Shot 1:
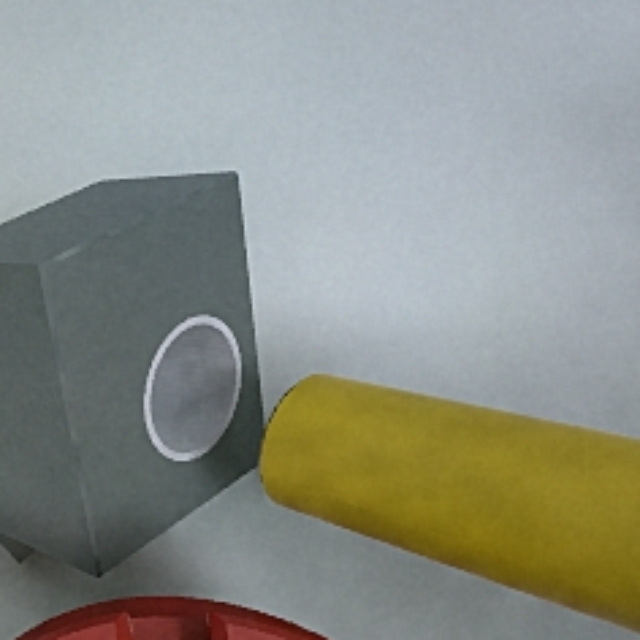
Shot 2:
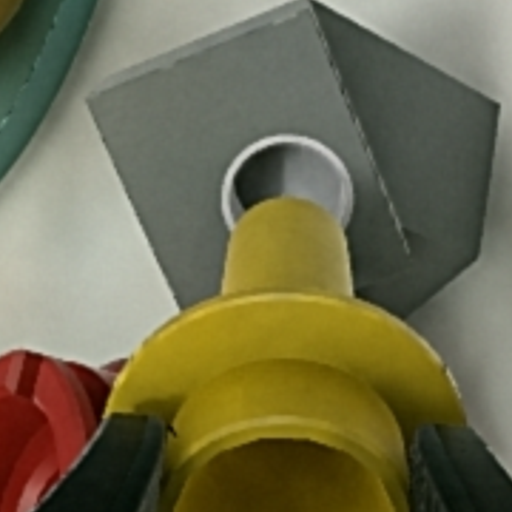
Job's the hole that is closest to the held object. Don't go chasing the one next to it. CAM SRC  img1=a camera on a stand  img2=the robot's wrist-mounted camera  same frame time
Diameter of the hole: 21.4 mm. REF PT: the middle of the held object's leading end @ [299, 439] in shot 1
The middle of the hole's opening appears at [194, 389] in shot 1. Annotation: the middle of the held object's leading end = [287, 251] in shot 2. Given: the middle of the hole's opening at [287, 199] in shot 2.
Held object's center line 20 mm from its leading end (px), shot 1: [465, 485]
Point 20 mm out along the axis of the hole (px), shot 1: [325, 413]
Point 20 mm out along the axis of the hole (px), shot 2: [286, 231]
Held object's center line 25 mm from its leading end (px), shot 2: [286, 314]
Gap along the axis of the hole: 1.7 cm
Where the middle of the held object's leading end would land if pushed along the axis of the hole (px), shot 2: [288, 222]
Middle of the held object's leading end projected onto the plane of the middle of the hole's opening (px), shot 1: [191, 415]
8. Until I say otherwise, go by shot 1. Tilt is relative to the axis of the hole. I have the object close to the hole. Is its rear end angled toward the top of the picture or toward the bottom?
Bottom
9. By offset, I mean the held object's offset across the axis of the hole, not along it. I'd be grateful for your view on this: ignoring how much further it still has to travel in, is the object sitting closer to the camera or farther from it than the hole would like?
farther
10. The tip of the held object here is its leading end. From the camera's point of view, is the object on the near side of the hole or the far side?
The far side.
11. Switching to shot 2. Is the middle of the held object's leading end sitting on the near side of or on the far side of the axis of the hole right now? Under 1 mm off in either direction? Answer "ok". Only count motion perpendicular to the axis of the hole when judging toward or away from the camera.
Far side
